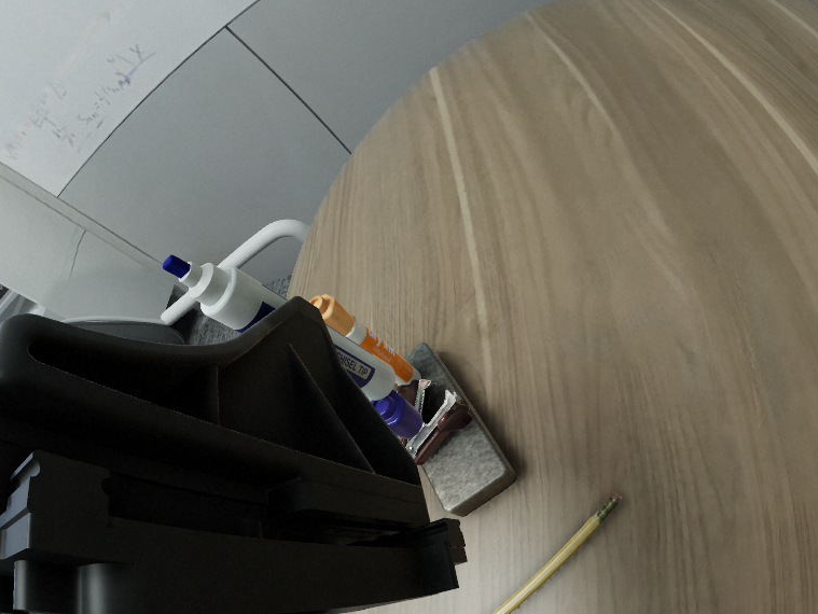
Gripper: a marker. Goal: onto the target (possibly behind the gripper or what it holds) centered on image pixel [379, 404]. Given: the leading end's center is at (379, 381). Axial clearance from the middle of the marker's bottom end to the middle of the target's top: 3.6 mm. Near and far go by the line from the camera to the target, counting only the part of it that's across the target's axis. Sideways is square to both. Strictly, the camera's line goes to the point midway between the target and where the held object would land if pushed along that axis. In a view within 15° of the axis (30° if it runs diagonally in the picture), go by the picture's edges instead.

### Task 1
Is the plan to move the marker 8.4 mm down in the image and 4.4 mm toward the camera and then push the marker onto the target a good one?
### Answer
No. Swing the marker's back end 3.5° up in the image, pivoting on its leading end. Then make that move, and slide it straight on.
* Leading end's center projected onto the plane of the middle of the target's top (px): (383, 384)
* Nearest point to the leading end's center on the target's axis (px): (374, 401)
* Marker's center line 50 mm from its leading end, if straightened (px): (309, 331)
